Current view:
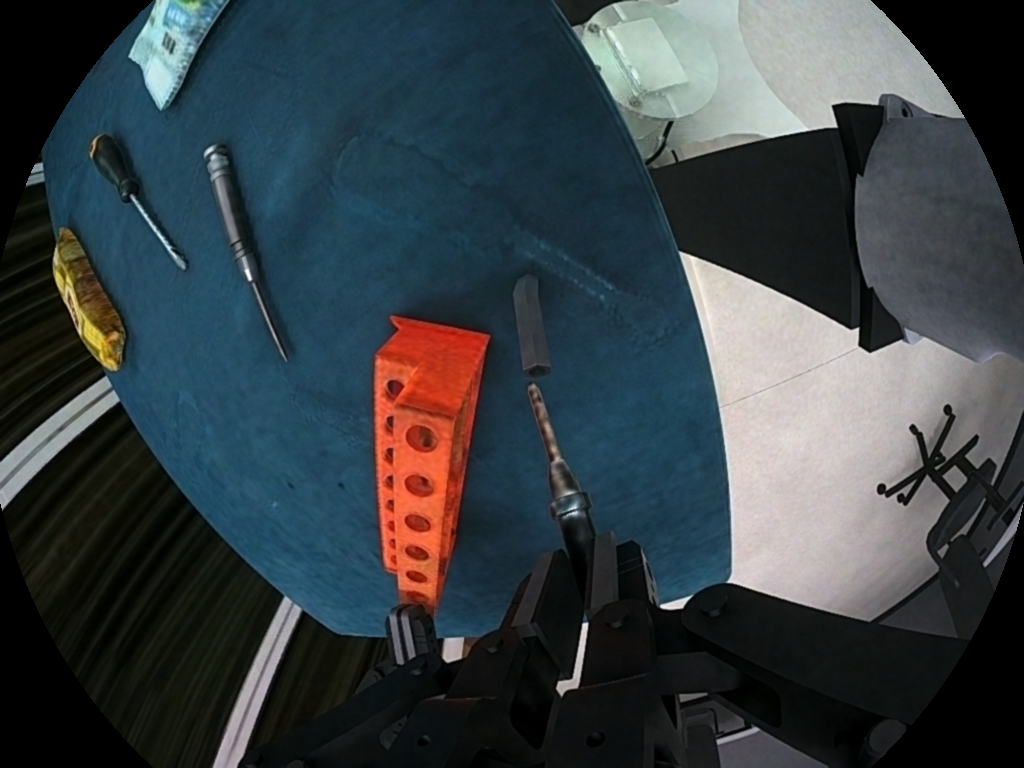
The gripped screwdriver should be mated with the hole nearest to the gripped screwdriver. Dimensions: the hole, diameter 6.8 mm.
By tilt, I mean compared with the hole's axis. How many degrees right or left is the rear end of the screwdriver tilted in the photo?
9° right.

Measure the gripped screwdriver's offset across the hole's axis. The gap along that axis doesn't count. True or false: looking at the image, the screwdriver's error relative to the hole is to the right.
False

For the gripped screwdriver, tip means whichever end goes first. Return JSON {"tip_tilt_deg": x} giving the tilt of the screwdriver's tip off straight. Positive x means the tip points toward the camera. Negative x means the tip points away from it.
{"tip_tilt_deg": -9}

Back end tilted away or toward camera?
toward

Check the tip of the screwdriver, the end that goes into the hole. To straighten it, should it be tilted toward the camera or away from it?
Toward the camera
